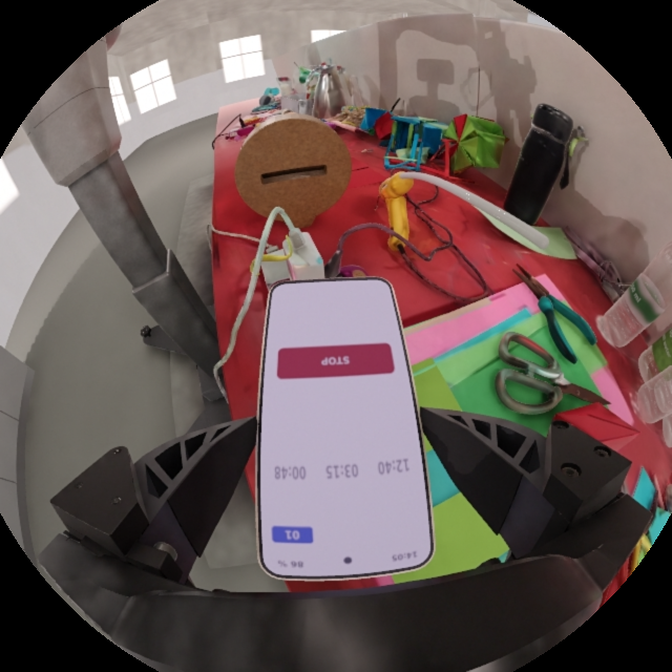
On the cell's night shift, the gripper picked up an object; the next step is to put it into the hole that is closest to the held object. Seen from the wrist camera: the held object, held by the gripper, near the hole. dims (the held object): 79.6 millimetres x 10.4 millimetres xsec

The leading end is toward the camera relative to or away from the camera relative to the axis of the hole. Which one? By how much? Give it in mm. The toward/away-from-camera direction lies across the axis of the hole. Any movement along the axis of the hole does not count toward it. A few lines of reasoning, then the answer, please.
Leading end at (330, 282), hole at (293, 173)
Gap along the axis ≈ 206.2 mm
Pushed straight in, it lands at (301, 169)
Its miss has a component of 2.4 px toward the camera
Scale that way ≈ 0.7 px/mm
Offset = 2.4 / 0.7 = 3.4 mm
Final answer: 3.4 mm toward
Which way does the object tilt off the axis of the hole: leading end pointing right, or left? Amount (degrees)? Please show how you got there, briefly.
Leading end at (330, 282)
50 mm back along its center line: (334, 348)
If it were straight, that would be at (346, 347)
The difference has a component of 12.4 px left
At about 1.83 px/mm, that's 12.4 / 1.83 = 6.8 mm
Its back end leans asin(6.8 / 50) = 8° that way, so its leading end points right
Final answer: 8 degrees right
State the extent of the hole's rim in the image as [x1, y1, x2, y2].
[259, 164, 327, 184]
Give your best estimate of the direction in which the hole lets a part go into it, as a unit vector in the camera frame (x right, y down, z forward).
[-0.19, -0.83, 0.53]
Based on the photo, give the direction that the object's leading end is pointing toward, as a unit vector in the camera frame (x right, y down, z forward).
[-0.06, -0.85, 0.53]
